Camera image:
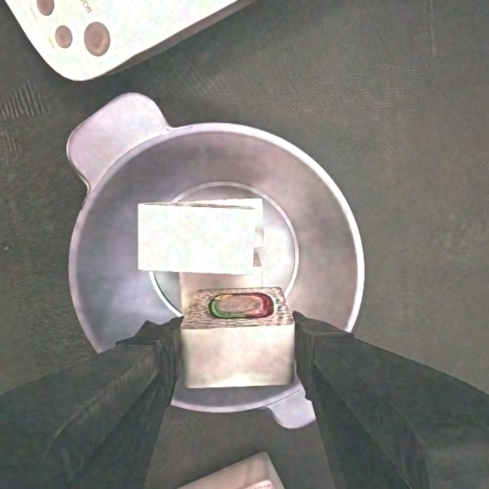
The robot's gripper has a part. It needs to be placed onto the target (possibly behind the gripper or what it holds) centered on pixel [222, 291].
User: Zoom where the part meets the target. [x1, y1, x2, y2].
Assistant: [120, 200, 340, 420]
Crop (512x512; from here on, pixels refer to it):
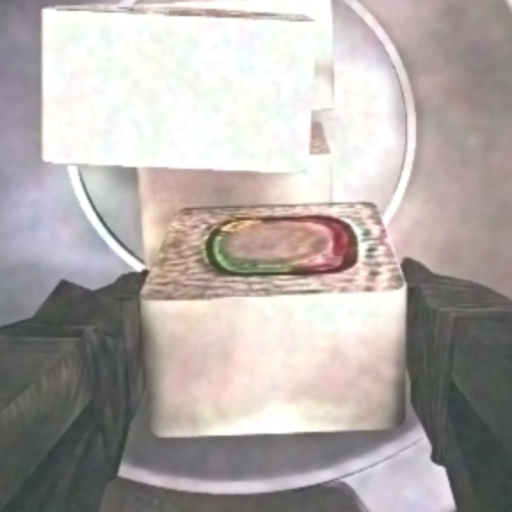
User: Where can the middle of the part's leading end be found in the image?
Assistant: (278, 256)
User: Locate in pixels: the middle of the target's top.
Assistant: (237, 213)
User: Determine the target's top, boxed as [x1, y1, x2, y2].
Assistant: [137, 152, 334, 273]
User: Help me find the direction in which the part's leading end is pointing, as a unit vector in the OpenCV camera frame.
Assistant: [-0.01, -0.21, 0.98]
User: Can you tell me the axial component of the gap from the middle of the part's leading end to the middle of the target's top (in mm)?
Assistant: 2.3 mm
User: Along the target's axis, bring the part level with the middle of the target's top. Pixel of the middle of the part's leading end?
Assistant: (278, 252)
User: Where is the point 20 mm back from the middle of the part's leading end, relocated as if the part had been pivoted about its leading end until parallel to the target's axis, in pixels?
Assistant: (281, 300)
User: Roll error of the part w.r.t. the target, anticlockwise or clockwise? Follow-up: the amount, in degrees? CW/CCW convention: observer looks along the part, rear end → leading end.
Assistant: clockwise, 1°
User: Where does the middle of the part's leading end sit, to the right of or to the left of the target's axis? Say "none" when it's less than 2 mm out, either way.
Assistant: right
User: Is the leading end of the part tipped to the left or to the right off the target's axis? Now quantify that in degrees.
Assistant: right, 1°
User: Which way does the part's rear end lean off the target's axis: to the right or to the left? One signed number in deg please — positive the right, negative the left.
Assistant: -1
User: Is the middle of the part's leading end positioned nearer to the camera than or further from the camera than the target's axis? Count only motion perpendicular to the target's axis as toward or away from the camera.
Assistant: further
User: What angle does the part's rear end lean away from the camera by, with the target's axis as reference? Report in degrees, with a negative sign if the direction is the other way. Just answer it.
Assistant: 4
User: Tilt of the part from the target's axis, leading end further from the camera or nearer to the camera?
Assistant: nearer
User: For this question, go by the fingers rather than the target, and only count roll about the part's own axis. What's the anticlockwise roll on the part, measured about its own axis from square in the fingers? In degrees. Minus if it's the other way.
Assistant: 1
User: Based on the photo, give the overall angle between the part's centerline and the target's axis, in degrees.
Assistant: 4°
